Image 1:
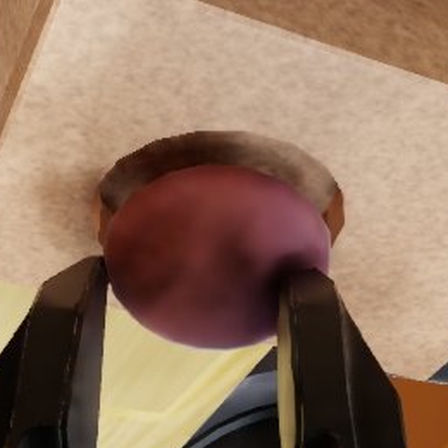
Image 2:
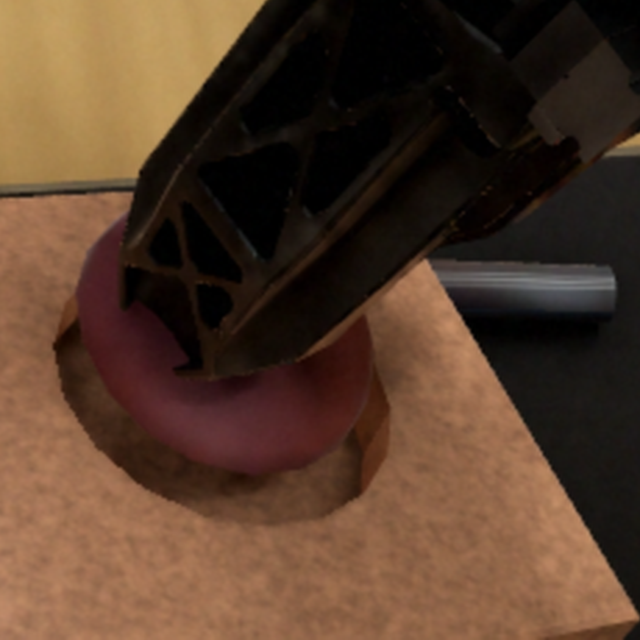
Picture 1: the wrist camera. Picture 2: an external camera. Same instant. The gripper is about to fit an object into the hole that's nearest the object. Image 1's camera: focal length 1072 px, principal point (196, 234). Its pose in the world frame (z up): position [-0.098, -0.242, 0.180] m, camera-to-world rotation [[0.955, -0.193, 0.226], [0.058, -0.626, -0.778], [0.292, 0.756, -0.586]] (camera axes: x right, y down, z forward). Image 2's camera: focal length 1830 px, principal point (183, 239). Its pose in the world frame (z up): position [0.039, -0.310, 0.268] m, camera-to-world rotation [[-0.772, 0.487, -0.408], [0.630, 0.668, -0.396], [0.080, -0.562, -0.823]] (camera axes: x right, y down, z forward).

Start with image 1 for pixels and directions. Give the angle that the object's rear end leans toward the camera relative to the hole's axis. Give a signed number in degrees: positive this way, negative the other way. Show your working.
If it were straight, the object would be seen about 52° from end-on
It's seen about 43° from end-on
Its rear end leans 52 - 43 = 9° toward the camera, so its leading end points away from the camera
Final answer: 9

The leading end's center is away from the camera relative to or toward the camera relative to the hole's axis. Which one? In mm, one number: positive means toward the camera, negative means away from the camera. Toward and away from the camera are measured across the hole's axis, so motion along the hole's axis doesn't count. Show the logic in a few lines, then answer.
Image 1: leading end at (217, 245), hole at (217, 219)
Image 2: leading end at (216, 343), hole at (225, 378)
Let g be the gap along the axis, d the offset away from image 1's camera, and s the offset to the right in image 1
s ≈ -0.1 mm
In image 1 it looks 4.7 mm out along the axis: 0.77 g + 0.63 d = 4.7
In image 2 it looks -3.1 mm across the axis (right is positive): -0.92 d - 0.4 s = -3.1
Solving: g = 3.3 mm, d = 3.4 mm
Final answer: -3.4
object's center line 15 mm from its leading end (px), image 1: (217, 307)
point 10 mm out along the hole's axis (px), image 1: (217, 264)
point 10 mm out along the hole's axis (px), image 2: (251, 326)
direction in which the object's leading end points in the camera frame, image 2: [-0.41, 0.58, 0.71]
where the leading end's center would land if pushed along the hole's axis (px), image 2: (208, 360)
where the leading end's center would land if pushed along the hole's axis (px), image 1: (217, 231)
